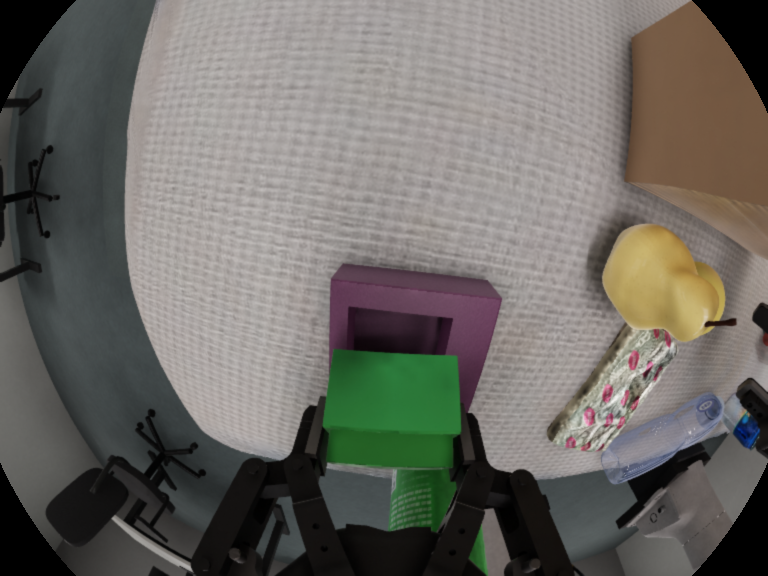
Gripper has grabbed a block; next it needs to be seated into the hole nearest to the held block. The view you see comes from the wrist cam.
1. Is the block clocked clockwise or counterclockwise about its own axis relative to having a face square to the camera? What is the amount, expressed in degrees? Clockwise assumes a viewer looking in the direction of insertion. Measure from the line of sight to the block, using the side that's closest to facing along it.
2.1 deg clockwise
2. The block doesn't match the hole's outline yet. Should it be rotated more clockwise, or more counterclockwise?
It should be rotated more clockwise.
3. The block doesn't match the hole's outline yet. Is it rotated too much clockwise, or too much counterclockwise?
It's rotated too much counterclockwise.
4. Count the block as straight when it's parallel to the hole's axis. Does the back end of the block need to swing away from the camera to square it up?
No
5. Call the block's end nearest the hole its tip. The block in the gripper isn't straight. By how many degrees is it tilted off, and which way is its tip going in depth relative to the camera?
32.4°, tip toward the camera
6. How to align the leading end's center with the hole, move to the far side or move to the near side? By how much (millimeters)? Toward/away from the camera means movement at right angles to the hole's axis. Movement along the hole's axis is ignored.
0.2 mm to the far side
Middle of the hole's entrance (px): (395, 355)
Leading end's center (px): (392, 374)
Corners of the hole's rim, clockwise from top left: (348, 306), (453, 318), (435, 395), (345, 385)
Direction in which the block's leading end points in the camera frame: [0.06, -0.79, 0.61]
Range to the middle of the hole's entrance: 18.4 cm
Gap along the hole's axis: 20.6 mm
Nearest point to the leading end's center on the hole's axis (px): (393, 374)
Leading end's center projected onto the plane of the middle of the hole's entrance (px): (394, 355)
